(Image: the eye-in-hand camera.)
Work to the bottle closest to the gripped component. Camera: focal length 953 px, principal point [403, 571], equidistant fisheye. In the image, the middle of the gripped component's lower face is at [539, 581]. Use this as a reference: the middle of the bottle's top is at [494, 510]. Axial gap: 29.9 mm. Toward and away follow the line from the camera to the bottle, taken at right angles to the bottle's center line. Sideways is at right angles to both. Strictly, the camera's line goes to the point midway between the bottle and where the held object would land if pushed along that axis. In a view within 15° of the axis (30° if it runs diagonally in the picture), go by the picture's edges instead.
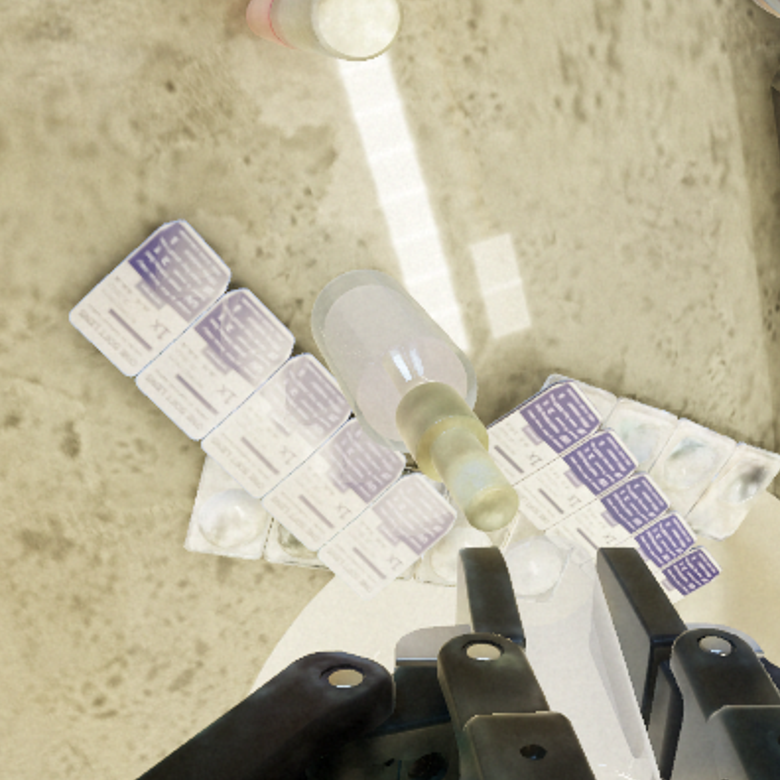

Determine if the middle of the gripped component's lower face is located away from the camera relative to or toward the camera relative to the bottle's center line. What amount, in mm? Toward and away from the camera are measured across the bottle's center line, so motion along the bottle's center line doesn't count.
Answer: toward, 2.7 mm
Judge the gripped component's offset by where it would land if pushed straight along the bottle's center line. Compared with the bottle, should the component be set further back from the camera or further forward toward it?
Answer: Further back
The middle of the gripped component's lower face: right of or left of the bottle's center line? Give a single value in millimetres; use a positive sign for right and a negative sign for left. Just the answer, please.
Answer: -0.5
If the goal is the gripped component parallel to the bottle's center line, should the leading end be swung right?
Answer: no
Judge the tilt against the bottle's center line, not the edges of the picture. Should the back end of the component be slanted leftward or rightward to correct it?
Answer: It should be slanted rightward.
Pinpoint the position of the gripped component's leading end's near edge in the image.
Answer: [513, 541]
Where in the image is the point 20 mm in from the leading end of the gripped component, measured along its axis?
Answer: [558, 654]
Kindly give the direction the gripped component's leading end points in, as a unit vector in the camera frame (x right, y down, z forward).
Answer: [-0.05, -0.60, 0.80]
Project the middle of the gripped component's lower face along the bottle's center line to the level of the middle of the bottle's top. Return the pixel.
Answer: [486, 502]
